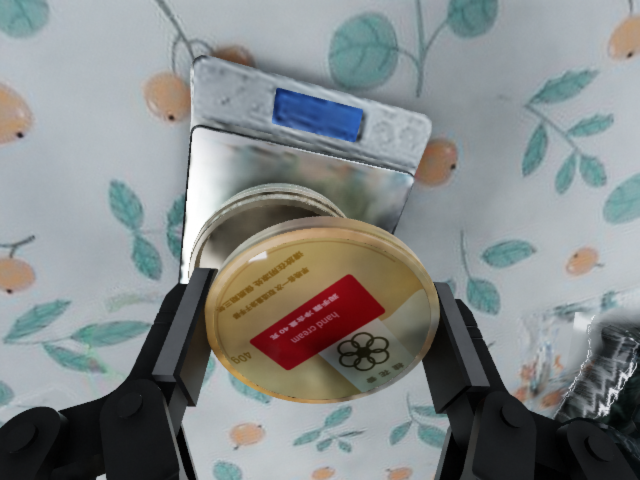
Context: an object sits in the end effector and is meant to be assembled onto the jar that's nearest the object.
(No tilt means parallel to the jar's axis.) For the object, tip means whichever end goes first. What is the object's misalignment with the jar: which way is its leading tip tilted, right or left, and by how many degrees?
Right, 4 degrees
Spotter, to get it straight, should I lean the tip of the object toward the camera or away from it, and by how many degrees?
Away from the camera, 3°
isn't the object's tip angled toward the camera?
yes
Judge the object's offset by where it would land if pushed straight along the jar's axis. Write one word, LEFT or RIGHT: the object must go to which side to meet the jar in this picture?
LEFT
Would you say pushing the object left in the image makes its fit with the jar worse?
No
